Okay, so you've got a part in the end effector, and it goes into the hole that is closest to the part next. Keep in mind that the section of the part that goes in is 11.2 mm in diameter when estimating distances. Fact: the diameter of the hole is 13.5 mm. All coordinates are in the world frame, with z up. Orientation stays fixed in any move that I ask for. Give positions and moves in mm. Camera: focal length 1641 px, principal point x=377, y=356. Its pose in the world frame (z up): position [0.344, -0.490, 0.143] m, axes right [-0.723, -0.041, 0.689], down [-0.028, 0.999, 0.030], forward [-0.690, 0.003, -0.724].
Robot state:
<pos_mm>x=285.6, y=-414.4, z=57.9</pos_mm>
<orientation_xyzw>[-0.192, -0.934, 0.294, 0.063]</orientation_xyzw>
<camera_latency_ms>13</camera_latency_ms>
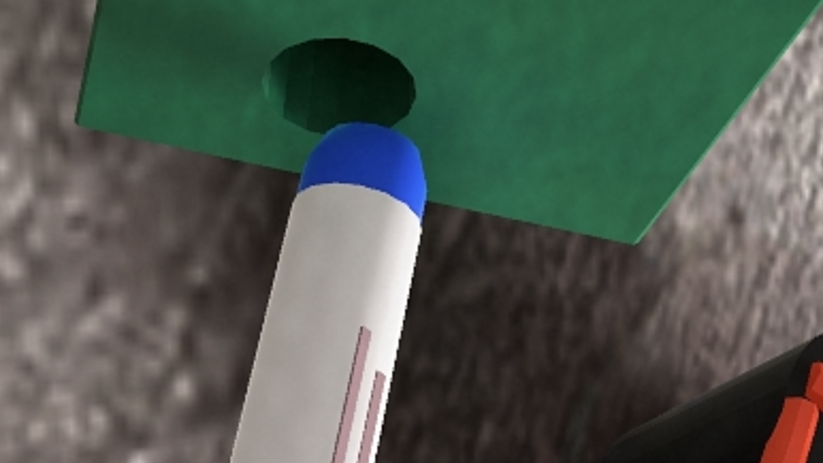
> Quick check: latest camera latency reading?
13 ms
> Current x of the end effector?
285.6
